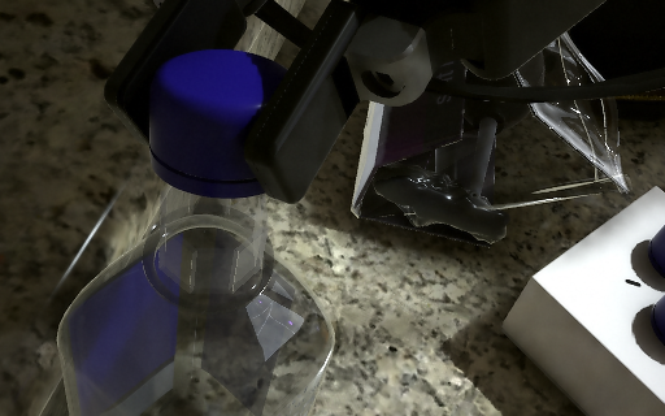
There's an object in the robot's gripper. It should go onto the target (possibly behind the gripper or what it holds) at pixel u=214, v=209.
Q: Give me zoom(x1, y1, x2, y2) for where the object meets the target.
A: zoom(90, 0, 410, 320)
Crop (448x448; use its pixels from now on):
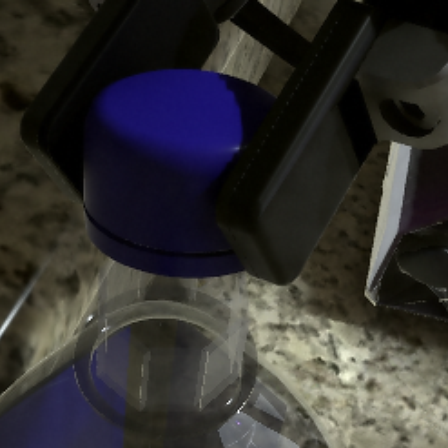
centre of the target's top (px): (174, 293)
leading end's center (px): (187, 223)
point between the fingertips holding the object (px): (150, 215)
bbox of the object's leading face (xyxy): [84, 176, 287, 278]
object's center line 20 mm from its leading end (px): (192, 102)
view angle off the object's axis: 60°
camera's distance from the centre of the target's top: 18.2 cm
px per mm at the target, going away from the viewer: 4.9
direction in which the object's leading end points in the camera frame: [-0.11, 0.83, 0.54]
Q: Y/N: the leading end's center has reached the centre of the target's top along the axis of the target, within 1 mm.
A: no
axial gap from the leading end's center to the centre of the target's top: 14.0 mm
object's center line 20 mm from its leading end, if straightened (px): (198, 127)
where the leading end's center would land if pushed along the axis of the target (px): (181, 280)
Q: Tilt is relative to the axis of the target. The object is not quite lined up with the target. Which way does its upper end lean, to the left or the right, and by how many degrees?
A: To the left, 4°
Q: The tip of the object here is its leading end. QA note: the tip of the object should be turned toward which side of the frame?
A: Left
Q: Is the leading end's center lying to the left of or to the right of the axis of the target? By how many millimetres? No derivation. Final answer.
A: right, 0.8 mm
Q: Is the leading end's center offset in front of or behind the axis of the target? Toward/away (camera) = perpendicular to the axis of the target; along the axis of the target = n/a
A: behind
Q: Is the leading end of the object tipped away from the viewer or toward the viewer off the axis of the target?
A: toward
